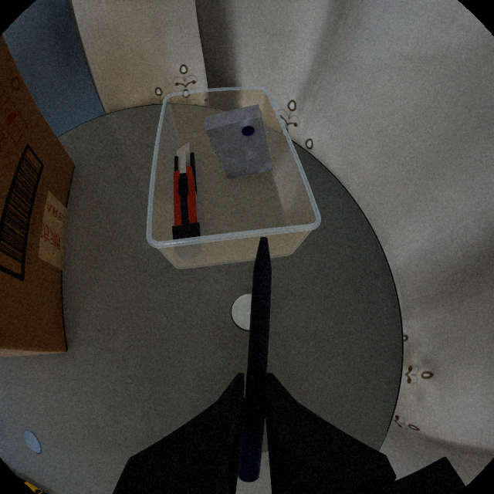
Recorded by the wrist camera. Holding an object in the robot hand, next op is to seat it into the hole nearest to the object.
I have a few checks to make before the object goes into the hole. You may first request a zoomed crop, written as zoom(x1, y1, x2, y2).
zoom(140, 90, 360, 310)
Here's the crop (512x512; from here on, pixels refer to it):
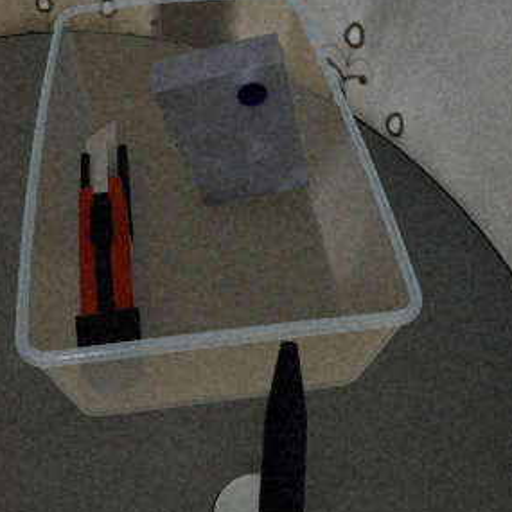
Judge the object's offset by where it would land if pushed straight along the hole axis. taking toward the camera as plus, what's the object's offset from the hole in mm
-2 mm
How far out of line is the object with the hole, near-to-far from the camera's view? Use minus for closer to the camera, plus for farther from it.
+2 mm
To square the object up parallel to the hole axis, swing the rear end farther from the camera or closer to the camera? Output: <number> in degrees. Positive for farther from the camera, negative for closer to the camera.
0
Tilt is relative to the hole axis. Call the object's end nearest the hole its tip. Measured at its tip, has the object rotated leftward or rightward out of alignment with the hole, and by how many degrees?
Rightward, 9°
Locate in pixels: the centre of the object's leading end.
(289, 340)
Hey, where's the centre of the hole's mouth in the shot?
(252, 95)
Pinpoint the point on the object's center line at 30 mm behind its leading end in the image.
(283, 467)
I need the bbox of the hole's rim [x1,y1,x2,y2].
[238, 84, 265, 105]
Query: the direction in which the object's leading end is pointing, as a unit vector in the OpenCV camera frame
[0.06, -0.93, 0.36]
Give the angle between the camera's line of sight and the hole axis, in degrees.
38 degrees
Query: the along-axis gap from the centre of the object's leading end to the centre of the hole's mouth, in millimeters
89 mm
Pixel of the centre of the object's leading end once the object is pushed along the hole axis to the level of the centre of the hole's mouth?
(252, 98)
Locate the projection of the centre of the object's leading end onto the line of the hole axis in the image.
(289, 337)
